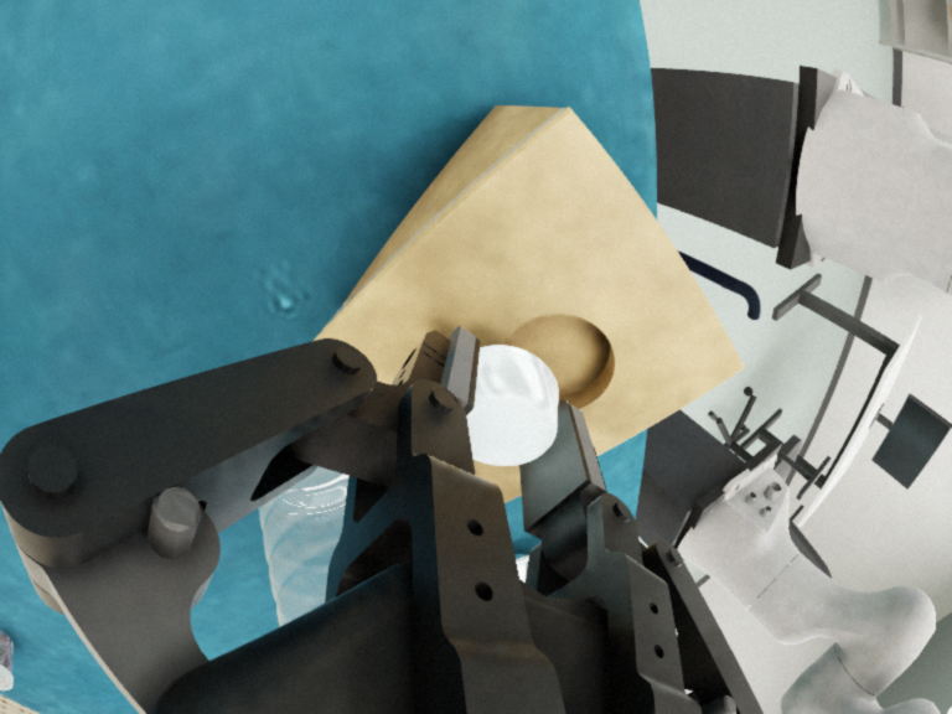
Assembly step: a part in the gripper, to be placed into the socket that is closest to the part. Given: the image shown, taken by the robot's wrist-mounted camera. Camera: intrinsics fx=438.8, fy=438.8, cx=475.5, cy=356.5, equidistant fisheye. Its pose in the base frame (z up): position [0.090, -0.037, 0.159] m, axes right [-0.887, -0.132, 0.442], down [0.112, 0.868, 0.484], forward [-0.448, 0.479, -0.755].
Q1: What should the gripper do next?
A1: Swing the part's back end 3.9° right and 3.3° to the near side, pivoting on its leading end. Shift the part 15.9 mm right. Then guide it straight in.
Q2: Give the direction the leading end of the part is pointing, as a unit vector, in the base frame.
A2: [-0.58, -0.14, -0.80]
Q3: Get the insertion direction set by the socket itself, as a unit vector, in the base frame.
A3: [-0.54, -0.07, -0.84]
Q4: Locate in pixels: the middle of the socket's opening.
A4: [556, 367]
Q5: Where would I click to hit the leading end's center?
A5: [503, 389]
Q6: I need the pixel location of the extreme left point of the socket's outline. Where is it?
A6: [496, 366]
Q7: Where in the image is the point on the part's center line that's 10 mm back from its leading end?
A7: [499, 412]
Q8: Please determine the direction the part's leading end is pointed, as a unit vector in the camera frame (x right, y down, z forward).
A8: [0.18, -0.57, 0.80]
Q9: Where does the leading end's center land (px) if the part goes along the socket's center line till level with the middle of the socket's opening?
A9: [506, 366]
